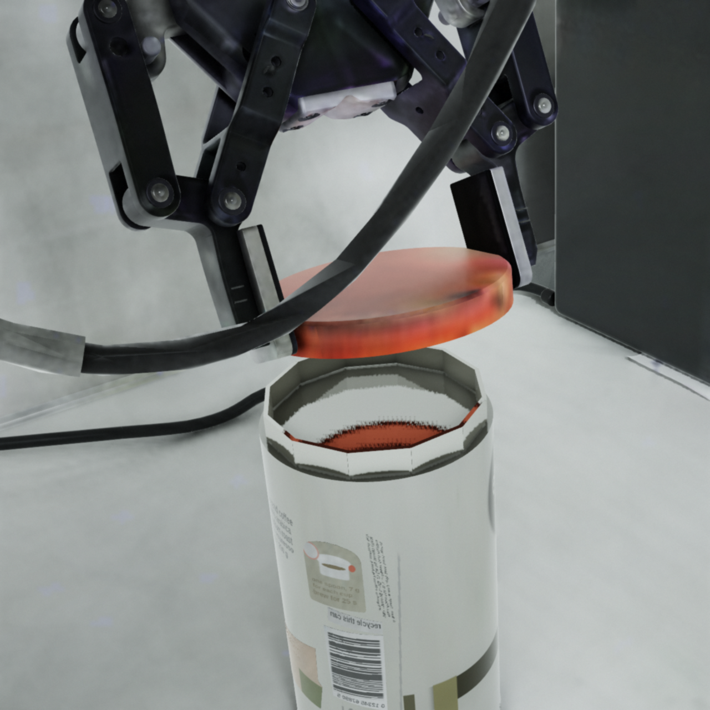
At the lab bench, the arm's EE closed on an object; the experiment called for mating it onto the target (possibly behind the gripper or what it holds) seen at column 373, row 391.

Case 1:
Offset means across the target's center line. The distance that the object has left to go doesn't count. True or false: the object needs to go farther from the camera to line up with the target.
False

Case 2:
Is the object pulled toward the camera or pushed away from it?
pushed

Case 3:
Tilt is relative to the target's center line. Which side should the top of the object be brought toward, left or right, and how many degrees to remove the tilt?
Right, 4.4°

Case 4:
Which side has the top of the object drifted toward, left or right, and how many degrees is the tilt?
Left, 4.4°

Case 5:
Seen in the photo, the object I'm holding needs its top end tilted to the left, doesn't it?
No

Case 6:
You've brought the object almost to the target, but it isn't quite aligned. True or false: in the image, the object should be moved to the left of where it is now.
True

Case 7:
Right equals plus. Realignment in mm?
-6 mm

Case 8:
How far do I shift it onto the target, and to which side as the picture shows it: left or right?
6 mm to the left

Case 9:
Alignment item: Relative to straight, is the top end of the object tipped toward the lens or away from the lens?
The top end is tipped 9.3° away from the lens.

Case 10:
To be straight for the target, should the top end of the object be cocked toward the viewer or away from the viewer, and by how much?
Toward the viewer, 9.3°

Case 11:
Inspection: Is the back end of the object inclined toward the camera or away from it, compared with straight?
The back end is inclined 9.3° away from the camera.
